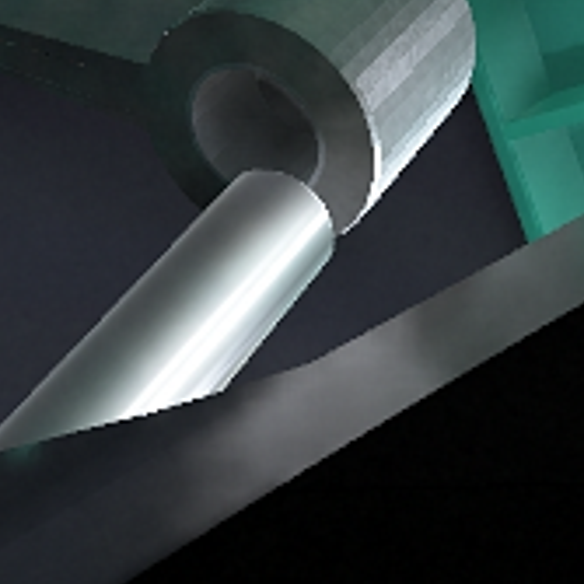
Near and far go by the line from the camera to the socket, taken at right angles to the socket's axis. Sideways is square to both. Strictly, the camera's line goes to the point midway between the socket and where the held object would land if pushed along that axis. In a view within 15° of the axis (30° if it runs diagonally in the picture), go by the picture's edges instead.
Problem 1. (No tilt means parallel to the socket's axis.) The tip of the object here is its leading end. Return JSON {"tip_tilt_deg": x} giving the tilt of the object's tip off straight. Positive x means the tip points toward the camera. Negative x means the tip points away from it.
{"tip_tilt_deg": 5}
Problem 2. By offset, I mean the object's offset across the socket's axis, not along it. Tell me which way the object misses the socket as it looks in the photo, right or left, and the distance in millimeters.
Right, 6.4 millimeters
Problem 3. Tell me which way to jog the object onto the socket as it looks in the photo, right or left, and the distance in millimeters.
Left, 6.4 millimeters
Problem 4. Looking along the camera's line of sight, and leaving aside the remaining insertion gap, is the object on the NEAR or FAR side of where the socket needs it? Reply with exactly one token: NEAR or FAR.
FAR
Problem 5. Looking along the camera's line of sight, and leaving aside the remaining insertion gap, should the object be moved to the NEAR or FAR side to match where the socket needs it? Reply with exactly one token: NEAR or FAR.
NEAR
